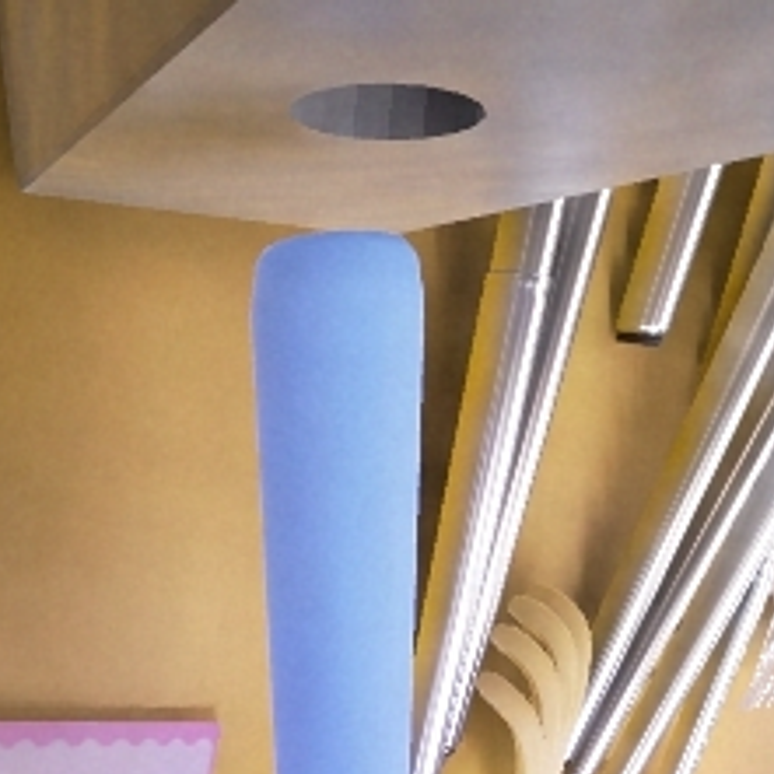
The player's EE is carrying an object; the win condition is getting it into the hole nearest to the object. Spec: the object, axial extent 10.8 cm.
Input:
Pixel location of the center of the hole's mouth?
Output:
x=386, y=114
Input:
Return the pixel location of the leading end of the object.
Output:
x=335, y=248
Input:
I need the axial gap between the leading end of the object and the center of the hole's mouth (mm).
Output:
7.7 mm
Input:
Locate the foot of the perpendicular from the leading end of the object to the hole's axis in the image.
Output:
x=376, y=255
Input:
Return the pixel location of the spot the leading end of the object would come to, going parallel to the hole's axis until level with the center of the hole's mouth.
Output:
x=342, y=101
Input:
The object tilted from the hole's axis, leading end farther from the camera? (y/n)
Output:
Yes
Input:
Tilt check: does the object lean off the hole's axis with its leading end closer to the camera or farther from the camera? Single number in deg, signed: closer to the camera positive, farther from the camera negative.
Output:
-4
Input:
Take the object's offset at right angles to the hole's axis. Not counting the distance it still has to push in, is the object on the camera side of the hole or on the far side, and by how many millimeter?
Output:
On the camera side, 2.9 mm.
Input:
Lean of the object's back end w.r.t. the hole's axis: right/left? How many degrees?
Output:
Right, 5°
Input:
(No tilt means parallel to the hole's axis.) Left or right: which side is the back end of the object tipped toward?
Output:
Right
